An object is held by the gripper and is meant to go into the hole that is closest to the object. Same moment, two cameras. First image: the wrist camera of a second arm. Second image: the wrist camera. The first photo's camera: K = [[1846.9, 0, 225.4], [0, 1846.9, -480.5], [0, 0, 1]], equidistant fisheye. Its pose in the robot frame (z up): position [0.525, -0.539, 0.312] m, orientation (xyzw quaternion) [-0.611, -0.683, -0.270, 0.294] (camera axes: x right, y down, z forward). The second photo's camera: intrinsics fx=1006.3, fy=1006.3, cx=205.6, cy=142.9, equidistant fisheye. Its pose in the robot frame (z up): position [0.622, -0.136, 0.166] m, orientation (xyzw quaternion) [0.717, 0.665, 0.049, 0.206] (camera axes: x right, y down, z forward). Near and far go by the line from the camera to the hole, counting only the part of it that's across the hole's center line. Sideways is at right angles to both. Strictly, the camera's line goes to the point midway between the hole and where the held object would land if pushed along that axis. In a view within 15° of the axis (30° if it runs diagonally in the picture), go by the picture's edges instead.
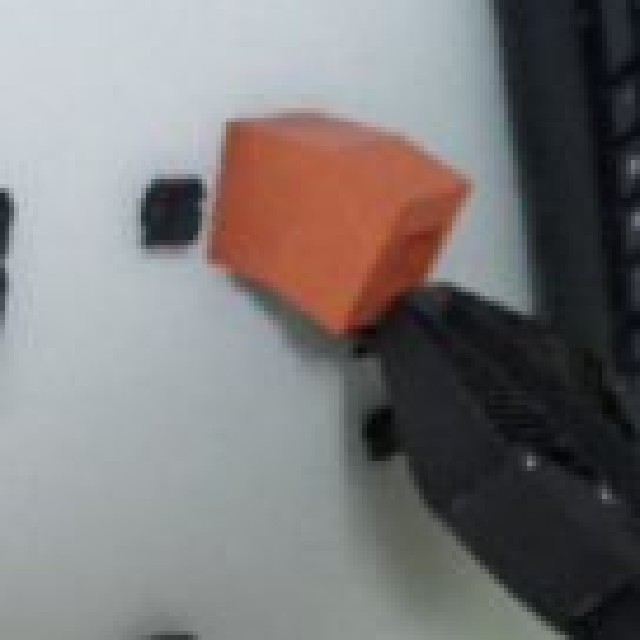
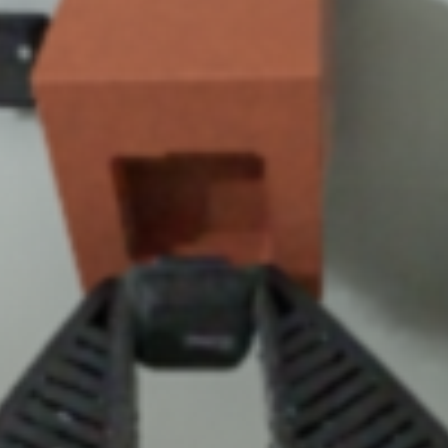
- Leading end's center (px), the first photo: [397, 303]
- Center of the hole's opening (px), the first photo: [405, 264]
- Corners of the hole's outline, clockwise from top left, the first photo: [400, 237], [441, 225], [410, 288], [369, 302]
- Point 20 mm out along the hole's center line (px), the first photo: [466, 305]
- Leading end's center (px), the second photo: [191, 281]
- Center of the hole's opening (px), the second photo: [192, 211]
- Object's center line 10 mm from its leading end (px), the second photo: [194, 337]
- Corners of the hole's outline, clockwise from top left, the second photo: [107, 155], [264, 153], [270, 263], [128, 263]
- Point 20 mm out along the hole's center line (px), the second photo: [176, 327]
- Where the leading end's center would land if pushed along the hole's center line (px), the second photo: [193, 265]
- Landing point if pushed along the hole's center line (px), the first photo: [387, 297]
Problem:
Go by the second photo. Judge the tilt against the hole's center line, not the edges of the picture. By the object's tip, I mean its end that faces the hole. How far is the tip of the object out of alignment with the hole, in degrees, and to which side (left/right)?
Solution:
8 degrees, left
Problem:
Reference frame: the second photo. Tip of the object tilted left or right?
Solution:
Left
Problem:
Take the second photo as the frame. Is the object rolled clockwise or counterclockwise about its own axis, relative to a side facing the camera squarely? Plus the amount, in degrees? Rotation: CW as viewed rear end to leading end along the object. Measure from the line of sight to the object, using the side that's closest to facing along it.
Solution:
7 degrees clockwise
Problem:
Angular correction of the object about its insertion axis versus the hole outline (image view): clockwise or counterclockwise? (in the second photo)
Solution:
counterclockwise
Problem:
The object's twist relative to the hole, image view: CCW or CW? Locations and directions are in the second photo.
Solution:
CW
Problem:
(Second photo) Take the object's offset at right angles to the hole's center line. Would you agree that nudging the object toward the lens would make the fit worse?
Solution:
No
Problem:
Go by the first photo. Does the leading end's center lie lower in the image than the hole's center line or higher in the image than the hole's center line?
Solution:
Lower
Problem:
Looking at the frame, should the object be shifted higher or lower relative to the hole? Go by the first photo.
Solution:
Higher
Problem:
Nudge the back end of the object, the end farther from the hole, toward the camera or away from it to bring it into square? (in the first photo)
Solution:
Toward the camera
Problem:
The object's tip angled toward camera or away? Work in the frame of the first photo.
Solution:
toward
